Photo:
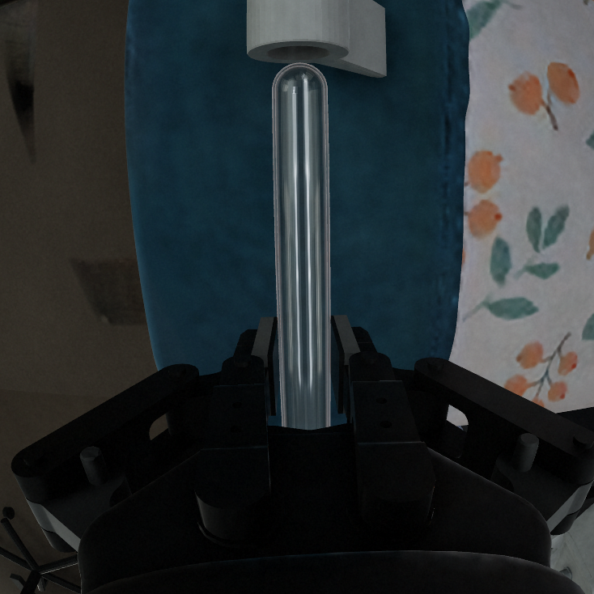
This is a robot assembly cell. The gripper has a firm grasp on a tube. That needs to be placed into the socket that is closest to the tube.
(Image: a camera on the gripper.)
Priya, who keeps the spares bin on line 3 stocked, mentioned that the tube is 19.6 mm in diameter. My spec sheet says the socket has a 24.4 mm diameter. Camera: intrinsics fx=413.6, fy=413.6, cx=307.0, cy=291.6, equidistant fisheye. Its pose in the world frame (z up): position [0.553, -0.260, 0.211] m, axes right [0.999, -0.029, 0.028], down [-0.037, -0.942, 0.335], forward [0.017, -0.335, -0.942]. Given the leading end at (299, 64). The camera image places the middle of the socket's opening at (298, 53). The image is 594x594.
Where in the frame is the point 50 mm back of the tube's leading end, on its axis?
(301, 199)
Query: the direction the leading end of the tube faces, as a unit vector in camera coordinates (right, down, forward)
[-0.02, -0.98, -0.21]
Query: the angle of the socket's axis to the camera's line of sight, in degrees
76.5°
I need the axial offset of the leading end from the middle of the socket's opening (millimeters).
6.1 mm
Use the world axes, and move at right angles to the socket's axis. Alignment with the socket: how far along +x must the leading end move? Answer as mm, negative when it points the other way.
-0.3
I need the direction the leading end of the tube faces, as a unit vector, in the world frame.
[0.02, 0.99, -0.13]
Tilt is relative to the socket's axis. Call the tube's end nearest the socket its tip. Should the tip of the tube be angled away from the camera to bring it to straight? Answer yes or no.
no
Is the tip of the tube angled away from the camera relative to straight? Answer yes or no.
yes
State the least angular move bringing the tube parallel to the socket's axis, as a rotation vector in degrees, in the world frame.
[7, 0, 0]
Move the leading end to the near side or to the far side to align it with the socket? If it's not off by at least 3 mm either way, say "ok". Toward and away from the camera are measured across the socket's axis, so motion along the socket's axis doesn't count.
far side
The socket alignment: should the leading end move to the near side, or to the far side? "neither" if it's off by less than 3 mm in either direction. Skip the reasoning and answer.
far side
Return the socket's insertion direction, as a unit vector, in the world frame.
[0.02, 1.00, 0.00]
